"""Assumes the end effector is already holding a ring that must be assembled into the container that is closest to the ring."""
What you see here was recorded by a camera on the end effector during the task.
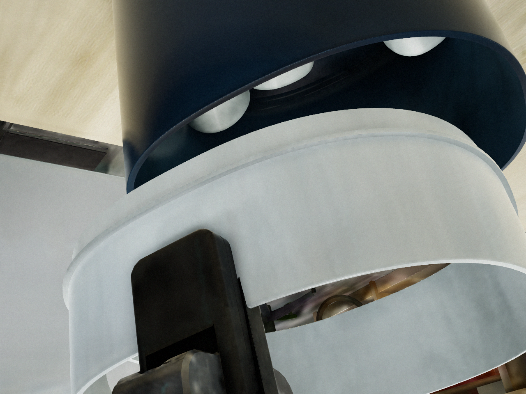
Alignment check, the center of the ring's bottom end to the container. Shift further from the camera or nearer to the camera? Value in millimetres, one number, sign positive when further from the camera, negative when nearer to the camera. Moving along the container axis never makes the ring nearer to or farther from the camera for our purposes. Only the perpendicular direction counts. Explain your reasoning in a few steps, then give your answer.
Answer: Leading end at x=295, y=254, container at x=335, y=179
Gap along the axis ≈ 25.9 mm
Pushed straight in, it lands at x=278, y=186
Its miss has a component of 8.5 px nearer to the camera
Scale that way ≈ 1.31 px/mm
Offset = 8.5 / 1.31 = 6.5 mm
So: +6.5
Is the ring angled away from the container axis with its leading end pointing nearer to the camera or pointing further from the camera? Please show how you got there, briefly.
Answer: If it were straight, the ring would be seen about 69° from end-on
It's seen about 63° from end-on
Its rear end leans 69 - 63 = 6° nearer to the camera, so its leading end points further from the camera
So: Further
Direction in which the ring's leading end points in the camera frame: [-0.18, -0.82, 0.54]
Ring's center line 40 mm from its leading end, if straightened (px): x=325, y=378
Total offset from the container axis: 20.7 mm
